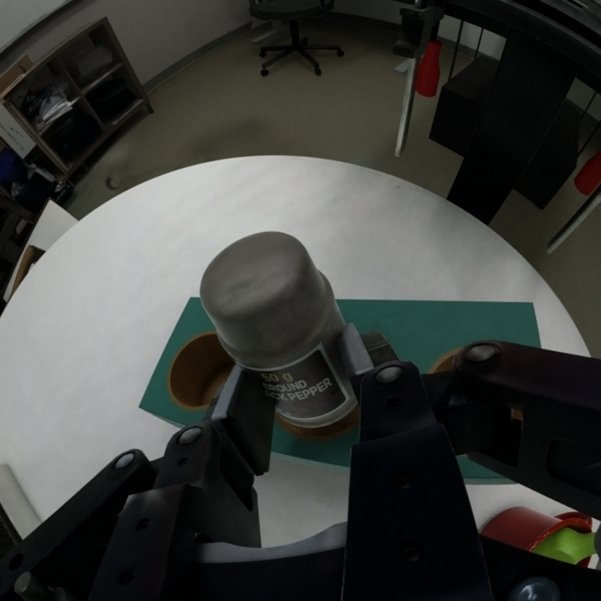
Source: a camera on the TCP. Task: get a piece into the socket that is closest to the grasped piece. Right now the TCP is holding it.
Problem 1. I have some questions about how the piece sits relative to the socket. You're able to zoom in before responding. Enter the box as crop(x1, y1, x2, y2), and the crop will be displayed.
crop(180, 230, 450, 500)
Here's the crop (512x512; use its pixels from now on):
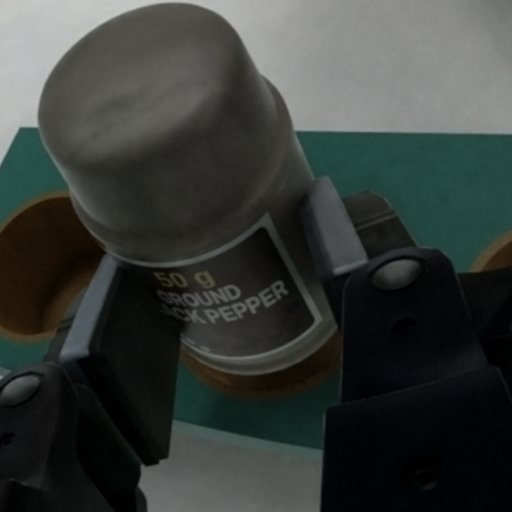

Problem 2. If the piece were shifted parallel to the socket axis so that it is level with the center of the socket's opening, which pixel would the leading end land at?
[274, 308]

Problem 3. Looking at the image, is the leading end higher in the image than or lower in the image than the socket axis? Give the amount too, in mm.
Lower, 3.3 mm

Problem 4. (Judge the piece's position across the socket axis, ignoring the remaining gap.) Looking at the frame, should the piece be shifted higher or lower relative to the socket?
Higher

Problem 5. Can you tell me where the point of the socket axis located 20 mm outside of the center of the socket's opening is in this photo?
[244, 265]

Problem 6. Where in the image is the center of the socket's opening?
[266, 297]

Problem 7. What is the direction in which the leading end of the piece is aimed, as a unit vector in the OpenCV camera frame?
[0.29, 0.63, 0.72]

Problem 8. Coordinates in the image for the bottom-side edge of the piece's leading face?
[258, 376]

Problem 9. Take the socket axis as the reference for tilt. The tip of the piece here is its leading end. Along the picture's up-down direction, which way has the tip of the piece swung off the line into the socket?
Downward

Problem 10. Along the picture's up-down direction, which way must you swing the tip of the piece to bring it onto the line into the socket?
Upward

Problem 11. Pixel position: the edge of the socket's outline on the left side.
[177, 308]

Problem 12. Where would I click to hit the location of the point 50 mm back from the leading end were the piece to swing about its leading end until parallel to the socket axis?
[173, 159]

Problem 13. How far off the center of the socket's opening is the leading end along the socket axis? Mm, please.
16.5 mm

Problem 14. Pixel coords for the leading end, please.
[257, 283]

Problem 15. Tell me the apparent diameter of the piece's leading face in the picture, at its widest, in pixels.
193 px

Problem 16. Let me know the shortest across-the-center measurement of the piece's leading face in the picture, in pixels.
166 px

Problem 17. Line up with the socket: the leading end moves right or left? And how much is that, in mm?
Left, 1.9 mm

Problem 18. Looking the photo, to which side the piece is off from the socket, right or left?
Right
